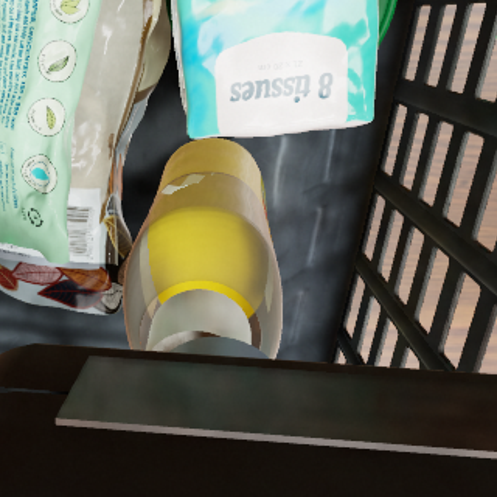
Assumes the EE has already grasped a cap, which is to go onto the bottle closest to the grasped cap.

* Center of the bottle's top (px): (195, 382)
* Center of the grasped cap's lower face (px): (215, 398)
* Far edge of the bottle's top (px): (192, 430)
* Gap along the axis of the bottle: 0.32 cm
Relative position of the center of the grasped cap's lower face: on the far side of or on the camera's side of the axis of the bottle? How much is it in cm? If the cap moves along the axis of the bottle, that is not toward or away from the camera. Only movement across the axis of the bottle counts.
Far side, 0.20 cm
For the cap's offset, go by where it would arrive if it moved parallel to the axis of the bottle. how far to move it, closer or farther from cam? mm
closer, 2.0 mm
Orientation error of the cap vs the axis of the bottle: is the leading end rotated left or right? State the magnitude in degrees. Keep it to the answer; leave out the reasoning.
Left, 0.6 degrees
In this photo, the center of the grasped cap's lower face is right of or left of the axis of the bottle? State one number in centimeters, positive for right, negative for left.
0.50
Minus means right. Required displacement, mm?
5.0 mm
